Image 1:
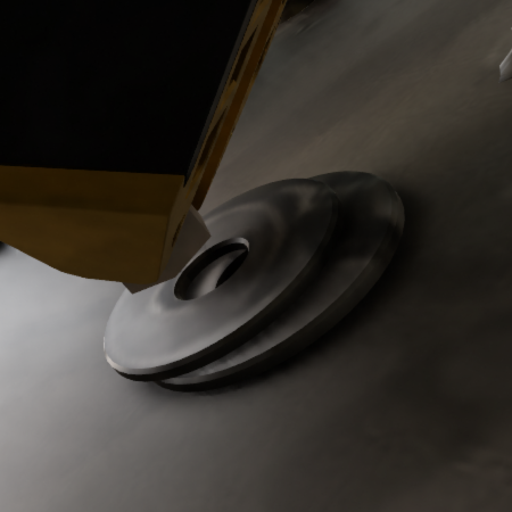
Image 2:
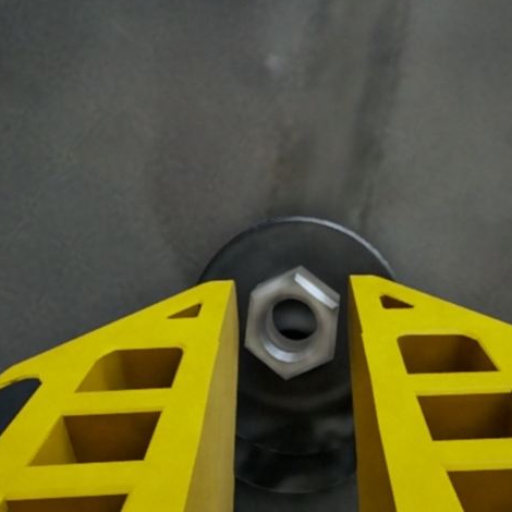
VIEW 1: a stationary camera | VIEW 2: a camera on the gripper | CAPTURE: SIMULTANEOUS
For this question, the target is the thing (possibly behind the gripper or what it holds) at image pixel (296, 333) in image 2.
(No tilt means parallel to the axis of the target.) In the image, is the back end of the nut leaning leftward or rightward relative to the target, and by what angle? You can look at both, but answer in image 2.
Leftward, 2°
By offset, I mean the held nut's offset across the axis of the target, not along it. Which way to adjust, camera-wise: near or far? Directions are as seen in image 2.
Far.
